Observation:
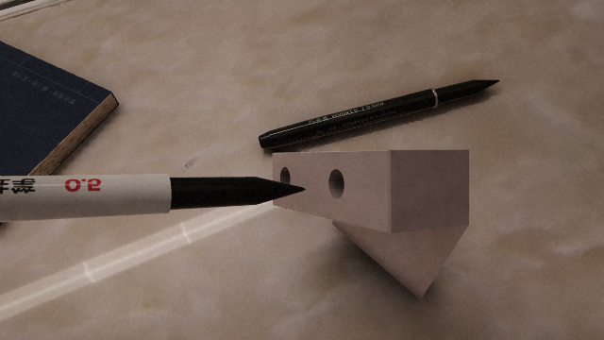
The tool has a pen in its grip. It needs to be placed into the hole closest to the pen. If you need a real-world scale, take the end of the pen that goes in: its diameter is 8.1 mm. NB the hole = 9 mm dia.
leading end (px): (305, 189)
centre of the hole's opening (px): (336, 184)
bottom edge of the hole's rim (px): (336, 198)
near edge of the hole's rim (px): (344, 183)
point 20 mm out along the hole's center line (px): (275, 186)
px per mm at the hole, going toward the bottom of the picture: 3.3
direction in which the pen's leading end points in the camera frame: [0.89, -0.01, 0.46]
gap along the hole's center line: 9 mm
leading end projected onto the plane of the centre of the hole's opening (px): (331, 187)
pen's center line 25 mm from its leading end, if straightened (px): (224, 193)
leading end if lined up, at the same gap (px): (309, 185)
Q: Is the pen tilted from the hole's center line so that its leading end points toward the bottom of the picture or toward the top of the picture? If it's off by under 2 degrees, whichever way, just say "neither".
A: neither
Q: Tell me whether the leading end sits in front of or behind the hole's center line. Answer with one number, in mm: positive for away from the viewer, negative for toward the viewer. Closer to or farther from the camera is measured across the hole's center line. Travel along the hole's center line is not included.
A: 3
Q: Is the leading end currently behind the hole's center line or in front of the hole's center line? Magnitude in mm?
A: 3 mm behind
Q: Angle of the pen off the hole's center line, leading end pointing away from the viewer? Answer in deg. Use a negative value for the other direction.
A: 0
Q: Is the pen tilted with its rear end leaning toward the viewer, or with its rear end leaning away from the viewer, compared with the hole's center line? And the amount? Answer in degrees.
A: 0 degrees
